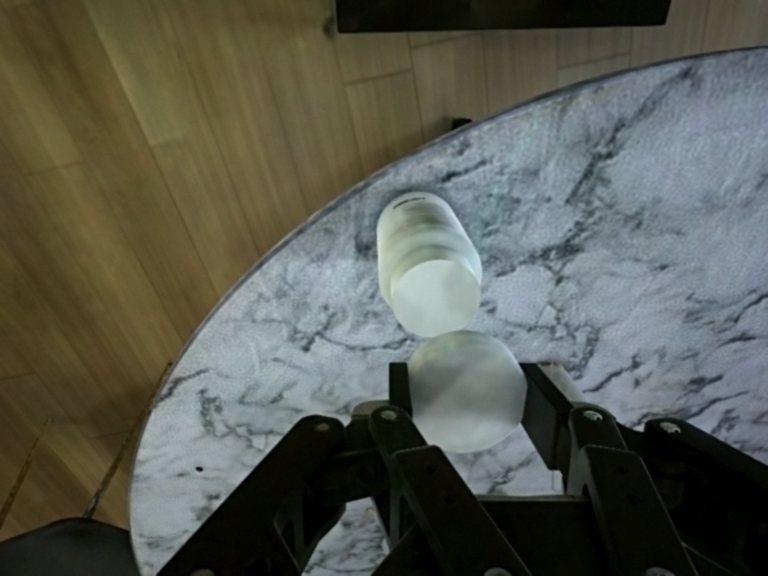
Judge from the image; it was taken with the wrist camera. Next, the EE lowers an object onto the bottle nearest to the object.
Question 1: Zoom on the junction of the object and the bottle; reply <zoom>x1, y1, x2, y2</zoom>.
<zoom>310, 170, 610, 470</zoom>
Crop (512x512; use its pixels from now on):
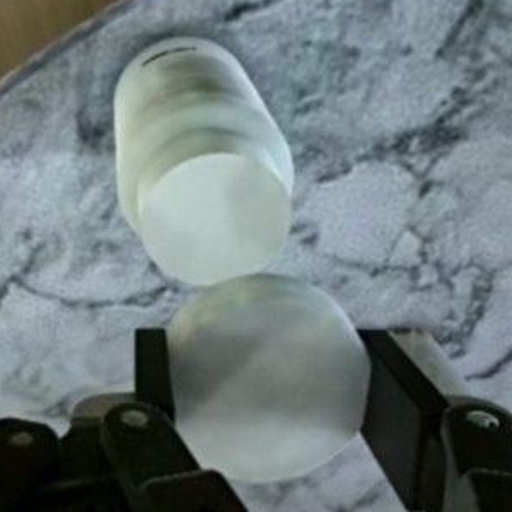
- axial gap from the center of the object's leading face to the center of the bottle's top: 36.3 mm
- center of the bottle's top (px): (216, 222)
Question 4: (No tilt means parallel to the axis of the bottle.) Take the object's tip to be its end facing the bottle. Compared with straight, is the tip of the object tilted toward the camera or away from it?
The tip is tilted 9° away from the camera.
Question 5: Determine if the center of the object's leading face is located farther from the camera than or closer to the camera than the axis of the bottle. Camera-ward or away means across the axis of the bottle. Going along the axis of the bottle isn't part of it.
farther
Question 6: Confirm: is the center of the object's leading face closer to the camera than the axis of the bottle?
no
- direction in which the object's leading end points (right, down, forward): [-0.02, -0.32, 0.95]
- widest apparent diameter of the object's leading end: 203 px
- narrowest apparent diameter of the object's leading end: 173 px
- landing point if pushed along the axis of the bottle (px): (230, 276)
